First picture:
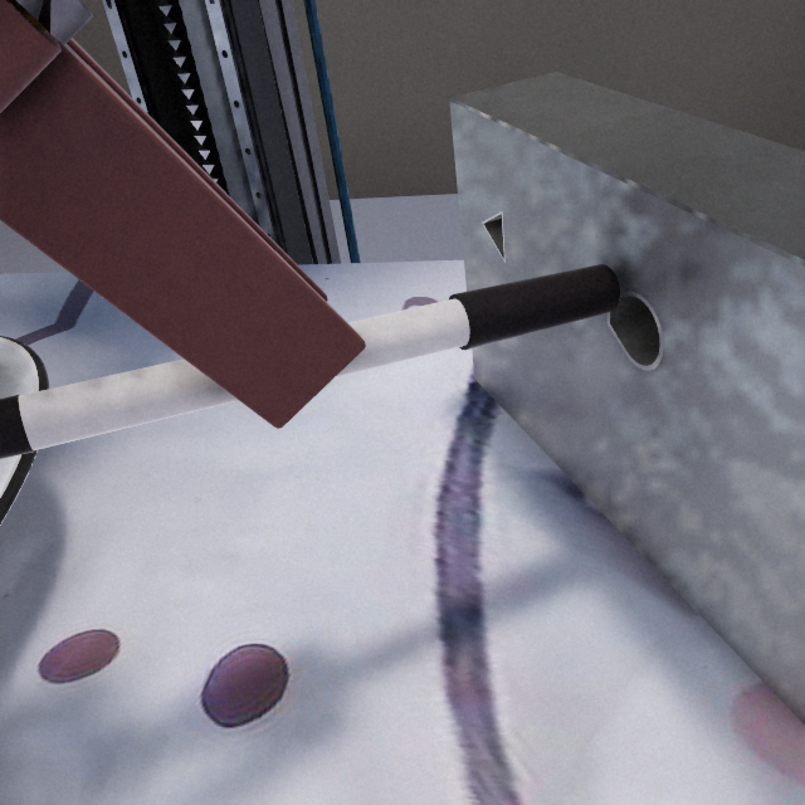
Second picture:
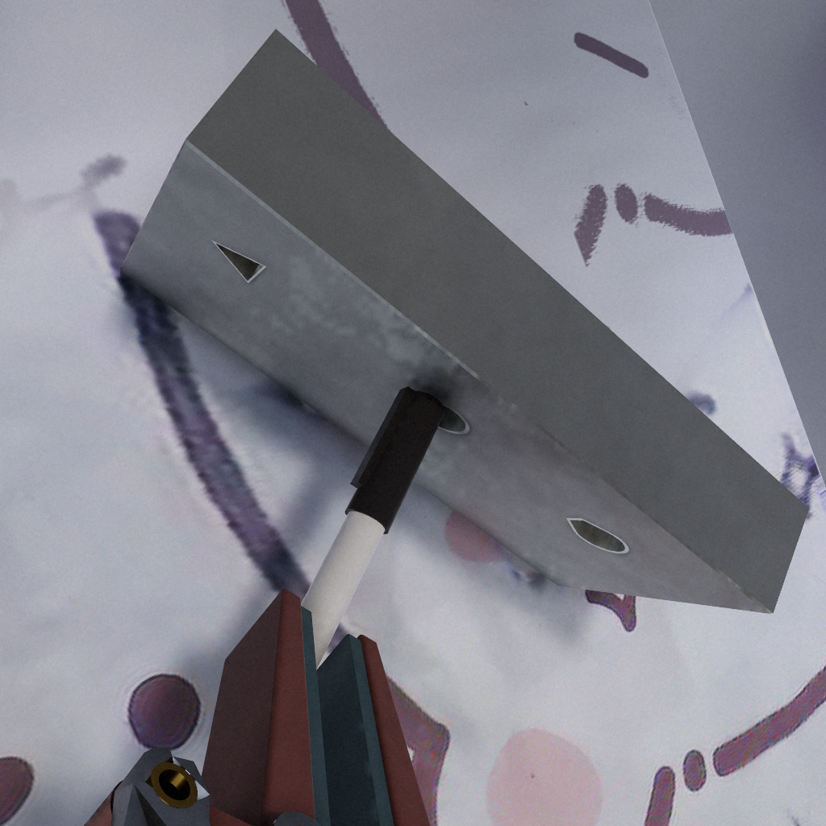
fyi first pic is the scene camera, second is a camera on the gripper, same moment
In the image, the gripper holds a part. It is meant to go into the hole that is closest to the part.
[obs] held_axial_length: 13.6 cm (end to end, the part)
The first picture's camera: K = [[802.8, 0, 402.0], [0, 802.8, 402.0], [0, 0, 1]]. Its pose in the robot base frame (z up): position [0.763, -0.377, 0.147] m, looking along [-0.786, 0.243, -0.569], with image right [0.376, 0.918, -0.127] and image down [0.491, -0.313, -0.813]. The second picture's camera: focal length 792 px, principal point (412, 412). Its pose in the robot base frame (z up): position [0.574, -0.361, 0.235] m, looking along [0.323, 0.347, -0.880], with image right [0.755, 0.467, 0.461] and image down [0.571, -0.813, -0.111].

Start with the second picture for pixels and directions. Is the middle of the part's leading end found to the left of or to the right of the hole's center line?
Left
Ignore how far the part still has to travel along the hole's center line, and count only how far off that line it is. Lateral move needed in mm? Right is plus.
4.3 mm
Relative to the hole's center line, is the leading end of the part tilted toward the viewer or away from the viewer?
Away
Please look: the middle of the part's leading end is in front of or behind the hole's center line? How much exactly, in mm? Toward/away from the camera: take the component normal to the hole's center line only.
9.5 mm in front
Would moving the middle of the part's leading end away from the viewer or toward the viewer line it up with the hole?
Away
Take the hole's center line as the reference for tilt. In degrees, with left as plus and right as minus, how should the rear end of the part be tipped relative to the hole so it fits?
+3°
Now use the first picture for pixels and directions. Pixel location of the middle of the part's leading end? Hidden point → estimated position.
(605, 285)
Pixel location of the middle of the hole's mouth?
(634, 328)
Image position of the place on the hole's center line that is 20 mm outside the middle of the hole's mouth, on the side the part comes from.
(548, 358)
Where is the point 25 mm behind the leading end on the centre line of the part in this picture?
(497, 310)
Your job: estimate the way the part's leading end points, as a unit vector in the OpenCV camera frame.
[0.92, -0.24, 0.31]
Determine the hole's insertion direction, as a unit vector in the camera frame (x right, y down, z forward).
[0.92, -0.31, 0.24]
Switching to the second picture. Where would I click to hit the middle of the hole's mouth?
(436, 413)
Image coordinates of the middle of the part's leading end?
(424, 398)
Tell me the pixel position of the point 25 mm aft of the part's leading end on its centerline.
(380, 485)
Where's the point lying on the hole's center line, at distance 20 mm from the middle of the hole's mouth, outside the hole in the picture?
(399, 479)
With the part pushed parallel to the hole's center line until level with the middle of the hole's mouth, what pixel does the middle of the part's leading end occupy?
(428, 392)
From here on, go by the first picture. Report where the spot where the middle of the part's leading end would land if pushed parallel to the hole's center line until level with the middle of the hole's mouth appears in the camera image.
(613, 283)
